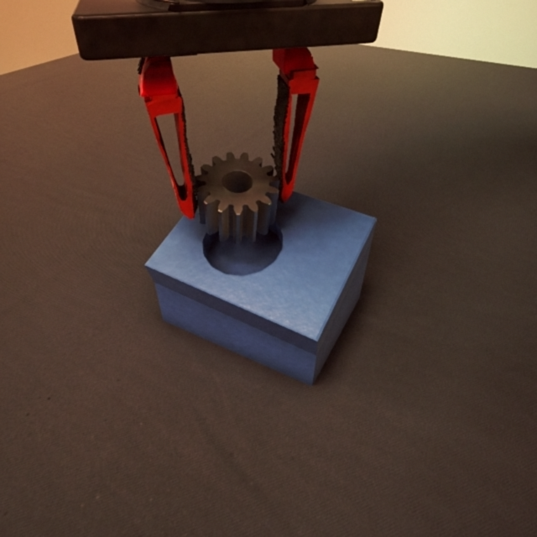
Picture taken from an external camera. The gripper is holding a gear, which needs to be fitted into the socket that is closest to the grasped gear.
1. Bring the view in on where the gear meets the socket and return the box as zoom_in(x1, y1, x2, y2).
zoom_in(160, 140, 340, 320)
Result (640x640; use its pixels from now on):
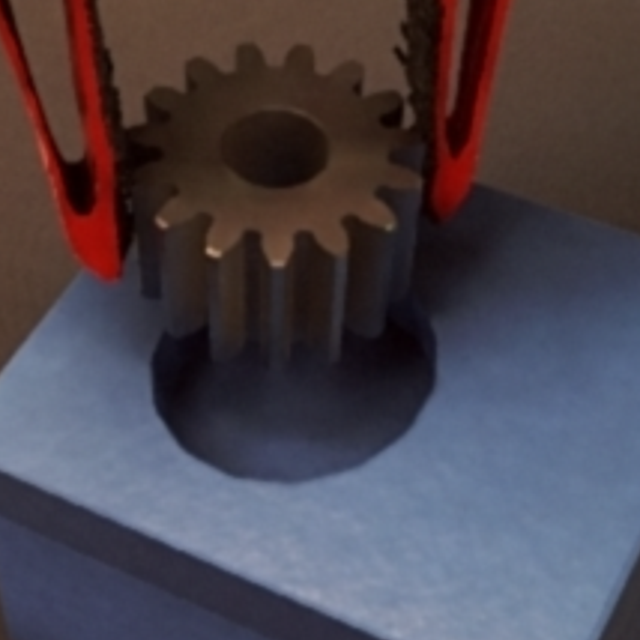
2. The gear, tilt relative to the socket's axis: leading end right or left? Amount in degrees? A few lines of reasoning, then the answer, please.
Leading end at x=274, y=261
20 mm back along its center line: x=275, y=172
If it were straight, that would be at x=255, y=169
The difference has a component of 19.4 px right
At about 6.98 px/mm, that's 19.4 / 6.98 = 2.8 mm
Its back end leans asin(2.8 / 20) = 8° that way, so its leading end points left
So: Left, 8°
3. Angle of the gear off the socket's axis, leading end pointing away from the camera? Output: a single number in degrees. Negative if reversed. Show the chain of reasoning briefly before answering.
If it were straight, the gear would be seen about 41° from end-on
It's seen about 39° from end-on
Its back end leans 41 - 39 = 2° toward the camera, so its leading end points away from the camera
So: 2
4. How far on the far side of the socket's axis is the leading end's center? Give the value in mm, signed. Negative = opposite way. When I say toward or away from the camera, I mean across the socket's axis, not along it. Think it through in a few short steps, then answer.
Leading end at x=274, y=261, socket at x=293, y=360
Gap along the axis ≈ 7.2 mm
Pushed straight in, it lands at x=280, y=290
Its miss has a component of 71.4 px away from the camera
Scale that way ≈ 5.0 px/mm
Offset = 71.4 / 5.0 = 14.3 mm
So: 14.3
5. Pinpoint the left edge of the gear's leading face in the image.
x=136, y=276
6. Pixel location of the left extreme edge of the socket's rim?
x=150, y=389
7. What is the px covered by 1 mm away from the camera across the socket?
5.2
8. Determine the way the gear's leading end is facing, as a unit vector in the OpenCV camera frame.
[-0.07, 0.52, 0.85]
